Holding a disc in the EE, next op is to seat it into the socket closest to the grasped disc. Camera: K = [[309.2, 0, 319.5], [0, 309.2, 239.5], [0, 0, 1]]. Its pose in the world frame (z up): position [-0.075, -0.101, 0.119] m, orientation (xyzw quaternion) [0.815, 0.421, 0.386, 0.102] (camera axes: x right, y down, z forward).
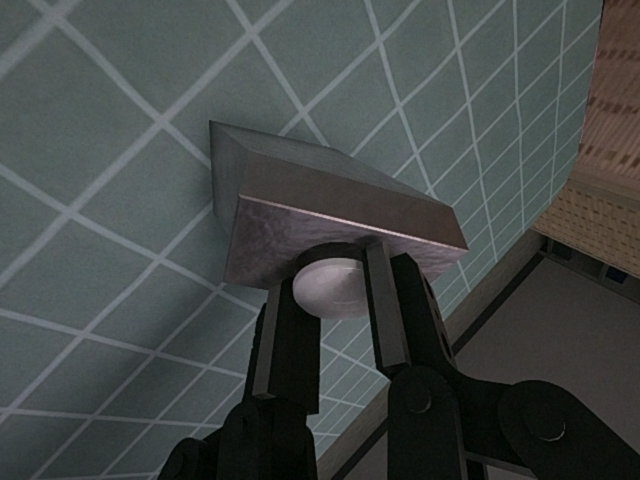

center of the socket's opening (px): (336, 269)
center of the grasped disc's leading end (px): (338, 276)
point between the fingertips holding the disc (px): (338, 293)
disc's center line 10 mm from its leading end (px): (338, 301)
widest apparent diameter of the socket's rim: 87 px
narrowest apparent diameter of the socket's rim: 50 px
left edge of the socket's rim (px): (293, 271)
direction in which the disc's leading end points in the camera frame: [0.03, -0.70, 0.71]
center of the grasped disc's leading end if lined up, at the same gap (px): (337, 280)
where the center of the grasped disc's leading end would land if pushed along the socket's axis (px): (337, 265)
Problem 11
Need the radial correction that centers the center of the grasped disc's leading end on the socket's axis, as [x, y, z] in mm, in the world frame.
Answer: [2.4, -1.0, -0.7]
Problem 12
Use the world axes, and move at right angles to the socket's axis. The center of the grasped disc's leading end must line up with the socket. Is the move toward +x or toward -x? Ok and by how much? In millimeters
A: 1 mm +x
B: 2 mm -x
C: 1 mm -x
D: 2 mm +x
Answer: D
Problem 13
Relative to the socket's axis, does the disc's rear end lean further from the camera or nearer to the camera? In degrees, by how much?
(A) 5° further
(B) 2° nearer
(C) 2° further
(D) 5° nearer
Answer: D
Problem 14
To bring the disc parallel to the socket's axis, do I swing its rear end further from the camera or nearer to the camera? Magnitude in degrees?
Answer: further, 5°
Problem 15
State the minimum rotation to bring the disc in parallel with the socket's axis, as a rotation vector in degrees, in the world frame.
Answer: [0, 5, 3]
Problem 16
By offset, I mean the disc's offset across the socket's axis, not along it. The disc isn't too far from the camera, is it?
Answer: No, it isn't.
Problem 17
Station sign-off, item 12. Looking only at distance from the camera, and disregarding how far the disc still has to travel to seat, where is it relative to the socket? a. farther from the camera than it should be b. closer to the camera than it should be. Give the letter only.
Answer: b
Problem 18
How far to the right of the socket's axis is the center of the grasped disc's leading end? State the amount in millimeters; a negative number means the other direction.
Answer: 0
